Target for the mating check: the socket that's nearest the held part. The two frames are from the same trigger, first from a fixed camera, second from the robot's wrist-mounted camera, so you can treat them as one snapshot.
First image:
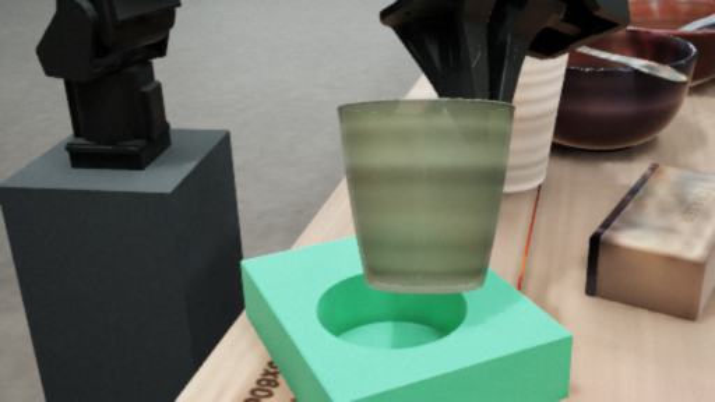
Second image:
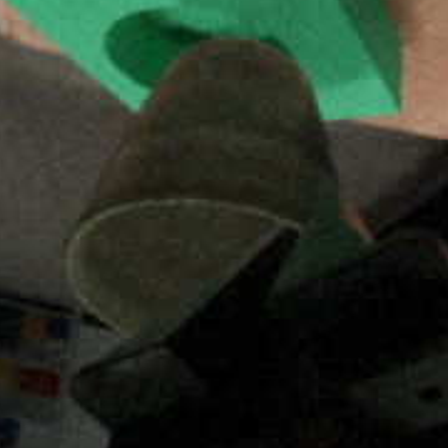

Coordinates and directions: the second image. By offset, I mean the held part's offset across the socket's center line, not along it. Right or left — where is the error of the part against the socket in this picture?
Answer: Right
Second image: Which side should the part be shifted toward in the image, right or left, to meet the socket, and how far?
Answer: Left, 15.4 mm
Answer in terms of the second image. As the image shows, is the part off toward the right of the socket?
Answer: Yes
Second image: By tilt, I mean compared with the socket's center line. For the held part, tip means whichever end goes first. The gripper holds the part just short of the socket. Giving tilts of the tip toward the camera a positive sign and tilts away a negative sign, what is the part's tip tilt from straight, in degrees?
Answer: -22.6°
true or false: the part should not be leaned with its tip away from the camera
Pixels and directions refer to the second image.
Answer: true
